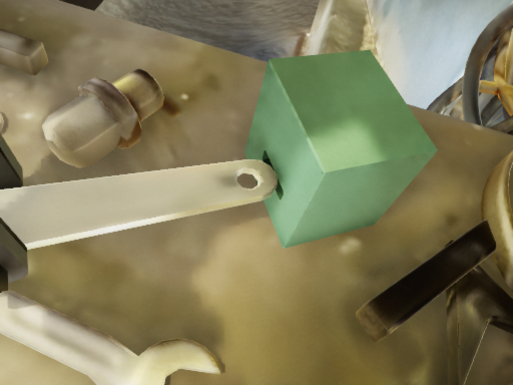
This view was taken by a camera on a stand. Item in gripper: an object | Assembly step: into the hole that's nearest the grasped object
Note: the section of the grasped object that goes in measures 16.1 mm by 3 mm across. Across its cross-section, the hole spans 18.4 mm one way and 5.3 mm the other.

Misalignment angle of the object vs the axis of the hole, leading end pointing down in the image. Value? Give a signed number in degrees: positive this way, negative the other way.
1
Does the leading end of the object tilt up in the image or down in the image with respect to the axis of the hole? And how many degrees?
down, 1°
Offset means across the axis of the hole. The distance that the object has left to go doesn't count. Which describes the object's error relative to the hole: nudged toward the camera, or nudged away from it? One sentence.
It's nudged toward the camera.
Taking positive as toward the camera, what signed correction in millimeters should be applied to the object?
-5.6 mm
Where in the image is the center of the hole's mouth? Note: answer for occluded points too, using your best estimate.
(272, 174)
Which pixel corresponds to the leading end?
(276, 176)
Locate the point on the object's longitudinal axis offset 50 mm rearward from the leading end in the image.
(117, 202)
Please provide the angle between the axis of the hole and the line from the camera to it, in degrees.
68°
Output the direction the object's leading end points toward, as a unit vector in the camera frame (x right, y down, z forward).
[0.94, -0.16, 0.31]
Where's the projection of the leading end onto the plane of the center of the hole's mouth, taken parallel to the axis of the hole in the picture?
(279, 175)
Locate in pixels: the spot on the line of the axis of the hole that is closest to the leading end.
(269, 175)
